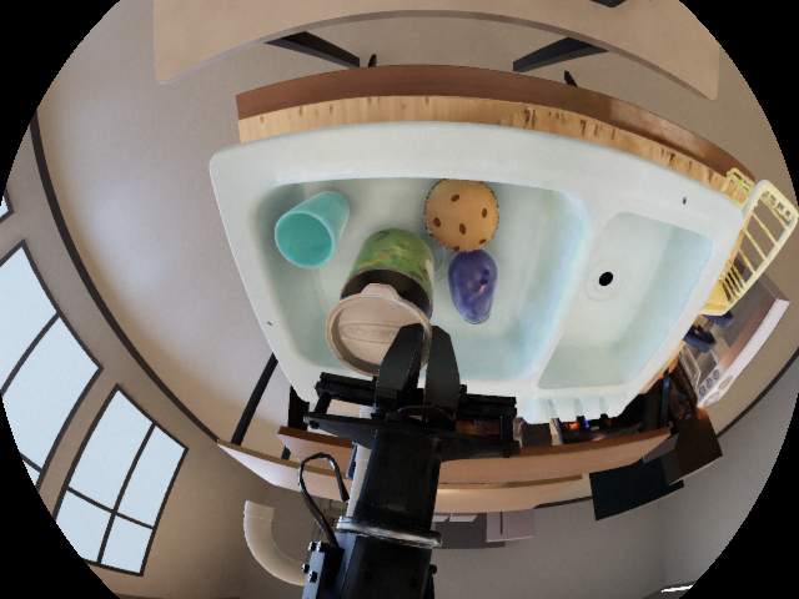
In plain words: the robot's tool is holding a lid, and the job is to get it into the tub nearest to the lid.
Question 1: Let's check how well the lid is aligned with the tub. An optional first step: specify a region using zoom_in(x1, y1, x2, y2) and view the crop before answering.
zoom_in(330, 220, 500, 390)
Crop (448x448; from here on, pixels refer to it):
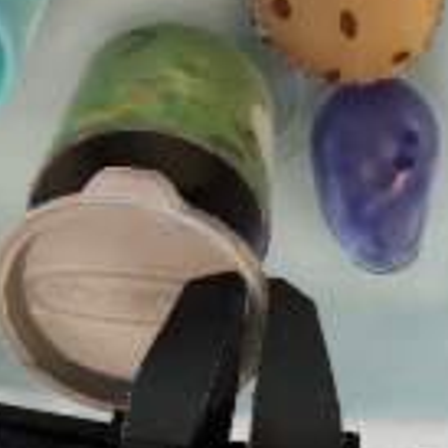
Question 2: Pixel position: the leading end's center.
(134, 292)
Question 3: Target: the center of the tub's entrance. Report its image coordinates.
(146, 228)
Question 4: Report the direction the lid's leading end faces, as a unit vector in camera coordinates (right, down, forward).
[0.14, -0.50, 0.86]
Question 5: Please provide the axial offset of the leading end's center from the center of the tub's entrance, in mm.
22.1
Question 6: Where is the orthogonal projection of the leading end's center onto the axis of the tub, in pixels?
(132, 290)
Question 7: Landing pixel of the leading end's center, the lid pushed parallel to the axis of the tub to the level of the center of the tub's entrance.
(149, 230)
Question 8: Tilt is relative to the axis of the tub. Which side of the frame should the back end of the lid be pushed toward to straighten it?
Right
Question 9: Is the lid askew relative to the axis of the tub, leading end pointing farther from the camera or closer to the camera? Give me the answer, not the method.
Farther
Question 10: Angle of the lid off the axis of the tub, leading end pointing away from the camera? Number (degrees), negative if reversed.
+8.8
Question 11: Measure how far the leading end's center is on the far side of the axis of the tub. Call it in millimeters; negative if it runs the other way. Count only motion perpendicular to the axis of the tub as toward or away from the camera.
+0.2
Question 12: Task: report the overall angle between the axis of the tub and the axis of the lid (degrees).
9.3
